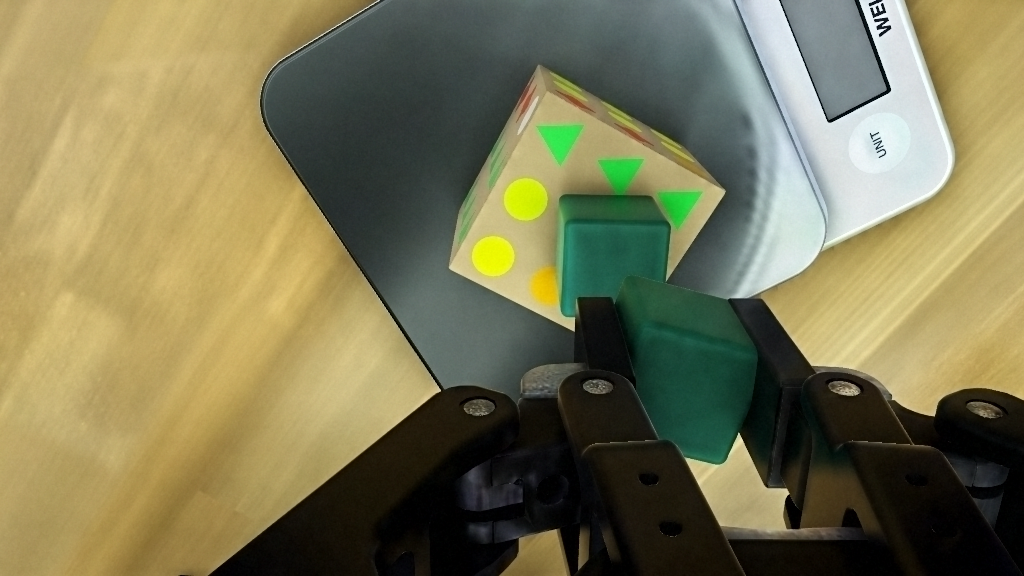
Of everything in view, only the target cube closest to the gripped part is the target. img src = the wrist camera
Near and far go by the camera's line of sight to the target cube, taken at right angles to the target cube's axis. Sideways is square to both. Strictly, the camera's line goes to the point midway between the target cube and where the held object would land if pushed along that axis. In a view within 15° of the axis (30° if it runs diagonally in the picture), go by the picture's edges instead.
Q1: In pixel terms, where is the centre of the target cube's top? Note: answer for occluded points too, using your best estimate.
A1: (615, 272)
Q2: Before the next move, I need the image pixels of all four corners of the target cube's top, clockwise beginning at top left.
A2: (565, 222), (672, 223), (662, 320), (561, 319)
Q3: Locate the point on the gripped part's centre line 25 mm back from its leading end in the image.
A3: (685, 398)
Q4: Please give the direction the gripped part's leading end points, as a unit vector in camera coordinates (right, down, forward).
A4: [0.01, -0.39, 0.92]
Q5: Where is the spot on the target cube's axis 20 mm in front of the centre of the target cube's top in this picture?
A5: (627, 305)
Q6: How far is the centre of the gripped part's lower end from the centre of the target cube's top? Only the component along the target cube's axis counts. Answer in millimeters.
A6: 27 mm
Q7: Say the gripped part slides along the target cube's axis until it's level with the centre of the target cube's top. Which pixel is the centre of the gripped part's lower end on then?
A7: (642, 290)
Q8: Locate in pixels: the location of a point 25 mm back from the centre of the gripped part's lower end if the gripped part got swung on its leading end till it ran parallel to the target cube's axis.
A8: (686, 397)
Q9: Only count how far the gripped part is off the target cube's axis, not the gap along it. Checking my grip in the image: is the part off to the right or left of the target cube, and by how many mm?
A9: Right, 5 mm
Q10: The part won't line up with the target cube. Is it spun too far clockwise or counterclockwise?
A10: It's spun 14° too far clockwise.
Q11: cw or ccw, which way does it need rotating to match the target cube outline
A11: ccw
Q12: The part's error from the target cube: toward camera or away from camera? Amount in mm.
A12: Away from camera, 7 mm.
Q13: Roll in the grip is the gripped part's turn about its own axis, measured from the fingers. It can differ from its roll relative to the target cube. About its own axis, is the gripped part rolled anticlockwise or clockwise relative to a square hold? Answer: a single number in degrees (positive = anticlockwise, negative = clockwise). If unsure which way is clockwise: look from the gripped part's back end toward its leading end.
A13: -15
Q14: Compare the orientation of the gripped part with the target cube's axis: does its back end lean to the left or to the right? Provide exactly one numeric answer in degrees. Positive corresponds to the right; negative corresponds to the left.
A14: -1
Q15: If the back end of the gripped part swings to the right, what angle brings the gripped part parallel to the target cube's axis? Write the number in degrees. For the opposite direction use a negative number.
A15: +1
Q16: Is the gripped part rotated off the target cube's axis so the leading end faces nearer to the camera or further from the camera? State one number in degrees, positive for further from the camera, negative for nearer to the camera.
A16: 0
